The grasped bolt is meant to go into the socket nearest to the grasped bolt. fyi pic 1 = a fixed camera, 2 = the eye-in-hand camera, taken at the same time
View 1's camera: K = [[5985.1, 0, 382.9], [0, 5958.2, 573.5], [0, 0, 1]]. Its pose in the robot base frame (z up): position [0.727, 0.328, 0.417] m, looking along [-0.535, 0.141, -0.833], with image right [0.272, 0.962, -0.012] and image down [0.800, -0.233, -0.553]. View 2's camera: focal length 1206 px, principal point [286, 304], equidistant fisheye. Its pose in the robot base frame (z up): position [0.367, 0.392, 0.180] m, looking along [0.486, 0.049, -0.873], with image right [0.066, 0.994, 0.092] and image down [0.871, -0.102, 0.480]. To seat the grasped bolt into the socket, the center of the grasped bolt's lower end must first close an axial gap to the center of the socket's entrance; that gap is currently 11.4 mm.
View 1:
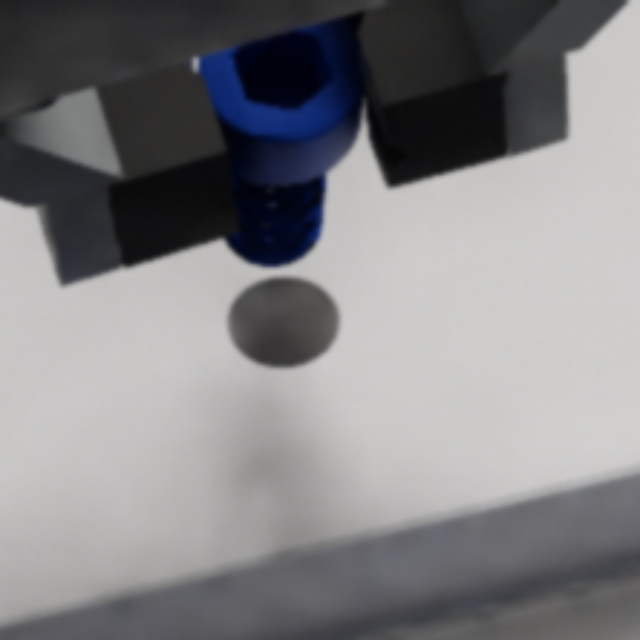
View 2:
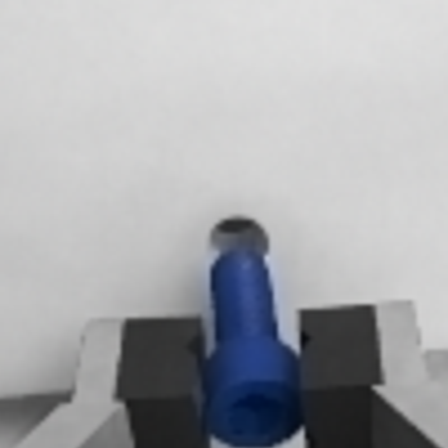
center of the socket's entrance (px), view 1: [283, 321]
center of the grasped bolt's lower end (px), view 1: [271, 223]
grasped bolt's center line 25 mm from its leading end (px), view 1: [280, 84]
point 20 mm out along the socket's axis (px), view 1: [276, 173]
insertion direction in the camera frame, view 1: [0.01, 0.55, 0.83]
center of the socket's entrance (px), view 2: [237, 246]
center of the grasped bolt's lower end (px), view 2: [239, 271]
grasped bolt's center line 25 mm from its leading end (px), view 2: [254, 399]
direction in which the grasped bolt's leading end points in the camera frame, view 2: [-0.10, -0.65, 0.75]
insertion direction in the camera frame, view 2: [-0.09, -0.48, 0.87]
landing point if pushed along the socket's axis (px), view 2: [235, 236]
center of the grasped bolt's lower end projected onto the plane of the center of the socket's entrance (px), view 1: [275, 307]
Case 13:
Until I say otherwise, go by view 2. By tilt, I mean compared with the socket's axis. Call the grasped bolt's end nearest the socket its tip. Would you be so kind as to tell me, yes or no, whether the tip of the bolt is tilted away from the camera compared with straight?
No
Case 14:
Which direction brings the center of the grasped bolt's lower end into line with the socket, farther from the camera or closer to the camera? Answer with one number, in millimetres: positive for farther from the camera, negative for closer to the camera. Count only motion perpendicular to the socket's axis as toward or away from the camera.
+1.6
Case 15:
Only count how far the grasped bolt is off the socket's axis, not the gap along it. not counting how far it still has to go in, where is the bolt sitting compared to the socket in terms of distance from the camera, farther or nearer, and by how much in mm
nearer, 1.6 mm
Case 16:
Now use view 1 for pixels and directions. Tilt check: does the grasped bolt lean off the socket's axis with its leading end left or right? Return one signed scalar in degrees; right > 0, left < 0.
-3
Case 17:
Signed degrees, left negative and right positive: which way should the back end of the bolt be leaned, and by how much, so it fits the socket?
-3°
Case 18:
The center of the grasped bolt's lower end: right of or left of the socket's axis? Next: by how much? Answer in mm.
left, 0.6 mm
